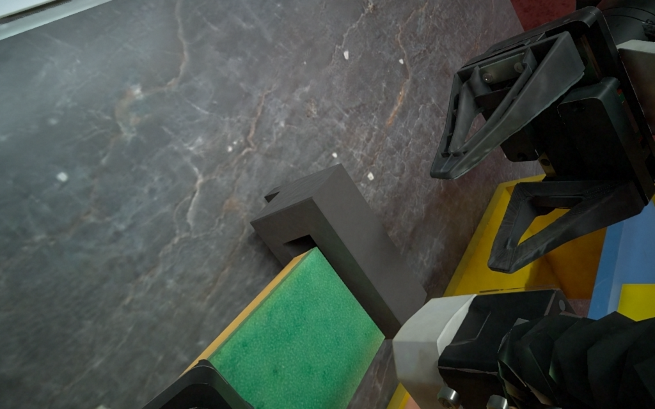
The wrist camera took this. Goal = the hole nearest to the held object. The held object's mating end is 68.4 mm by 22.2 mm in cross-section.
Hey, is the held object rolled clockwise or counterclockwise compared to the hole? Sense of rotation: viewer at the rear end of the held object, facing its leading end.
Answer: Counterclockwise
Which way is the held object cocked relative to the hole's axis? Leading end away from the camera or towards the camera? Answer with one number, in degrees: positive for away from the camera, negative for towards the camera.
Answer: 0
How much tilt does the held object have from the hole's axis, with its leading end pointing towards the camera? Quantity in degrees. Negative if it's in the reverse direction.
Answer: 0
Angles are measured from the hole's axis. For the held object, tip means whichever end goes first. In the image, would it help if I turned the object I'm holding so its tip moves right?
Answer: No
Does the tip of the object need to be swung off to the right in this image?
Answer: No.
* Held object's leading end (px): (339, 296)
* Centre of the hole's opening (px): (328, 283)
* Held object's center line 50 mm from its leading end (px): (292, 361)
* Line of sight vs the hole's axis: 53°
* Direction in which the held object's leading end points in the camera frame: [0.50, -0.49, 0.71]
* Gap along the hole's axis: 4.7 mm
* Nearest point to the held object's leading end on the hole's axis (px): (324, 288)
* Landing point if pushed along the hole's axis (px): (342, 290)
